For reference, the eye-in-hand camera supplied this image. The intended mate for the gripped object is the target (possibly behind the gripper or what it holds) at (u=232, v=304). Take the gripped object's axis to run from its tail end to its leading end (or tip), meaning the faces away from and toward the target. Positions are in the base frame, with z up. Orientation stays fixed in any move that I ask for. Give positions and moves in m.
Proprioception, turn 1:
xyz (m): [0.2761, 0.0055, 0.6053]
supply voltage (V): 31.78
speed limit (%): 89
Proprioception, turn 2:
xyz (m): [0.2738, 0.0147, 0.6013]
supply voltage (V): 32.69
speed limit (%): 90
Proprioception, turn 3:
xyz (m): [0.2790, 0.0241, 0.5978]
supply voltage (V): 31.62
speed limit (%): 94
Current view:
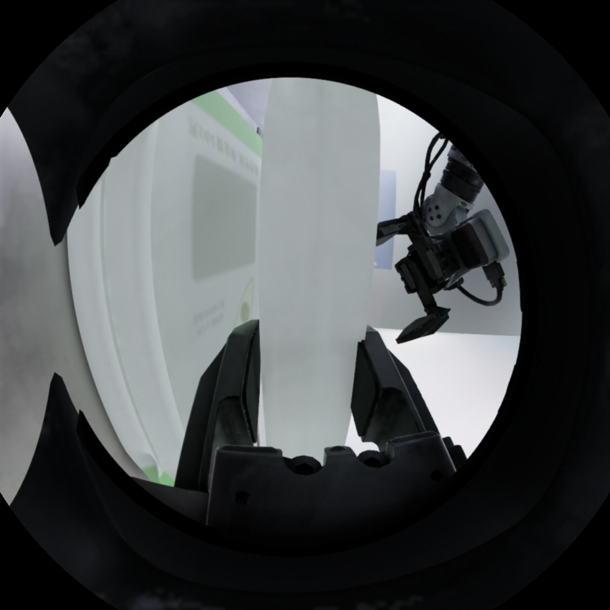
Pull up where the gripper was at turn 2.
[0.2738, 0.0147, 0.6013]
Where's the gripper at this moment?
[0.2790, 0.0241, 0.5978]
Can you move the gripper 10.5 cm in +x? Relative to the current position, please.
[0.1050, 0.0000, 0.0000]
